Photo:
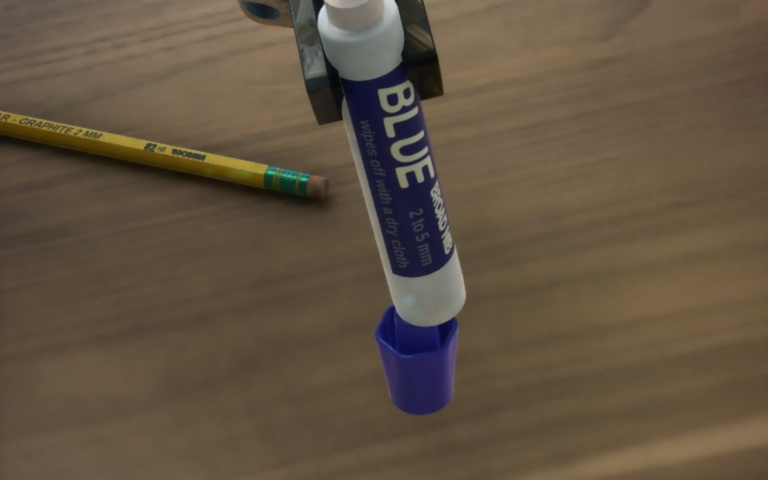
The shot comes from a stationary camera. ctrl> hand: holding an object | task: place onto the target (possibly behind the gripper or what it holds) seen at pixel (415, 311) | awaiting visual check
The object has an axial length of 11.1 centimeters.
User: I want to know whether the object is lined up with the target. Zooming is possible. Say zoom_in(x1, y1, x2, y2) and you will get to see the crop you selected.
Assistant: zoom_in(360, 170, 540, 350)
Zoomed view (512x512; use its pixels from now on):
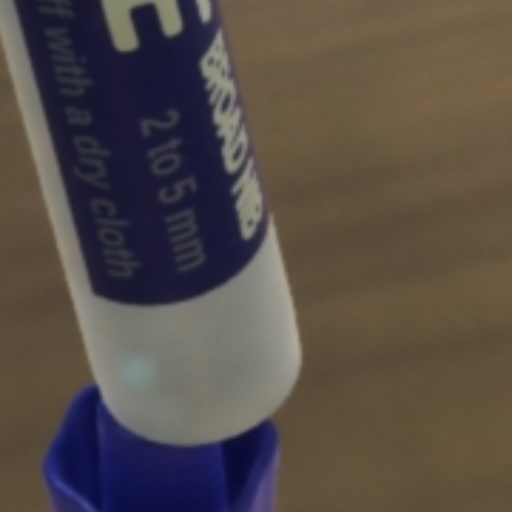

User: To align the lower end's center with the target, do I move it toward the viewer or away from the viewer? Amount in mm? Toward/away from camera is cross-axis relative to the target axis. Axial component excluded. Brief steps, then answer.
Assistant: Lower end at (200, 369), target at (156, 402)
Gap along the axis ≈ 2.2 mm
Pushed straight on, it lands at (201, 387)
Its miss has a component of 11.6 px away from the viewer
Scale that way ≈ 8.78 px/mm
Offset = 11.6 / 8.78 = 1.3 mm
Answer: 1.3 mm toward

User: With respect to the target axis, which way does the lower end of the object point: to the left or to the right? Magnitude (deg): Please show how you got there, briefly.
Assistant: Lower end at (200, 369)
30 mm back along its center line: (136, 120)
If it were straight, that would be at (182, 111)
The difference has a component of 46.4 px to the left
At about 12.52 px/mm, that's 46.4 / 12.52 = 3.7 mm
Its tail end leans asin(3.7 / 30) = 7° that way, so its lower end points to the right
Answer: 7° right

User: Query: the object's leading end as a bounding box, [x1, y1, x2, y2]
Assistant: [99, 292, 301, 446]

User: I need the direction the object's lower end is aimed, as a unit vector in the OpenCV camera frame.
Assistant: [0.18, 0.68, 0.71]
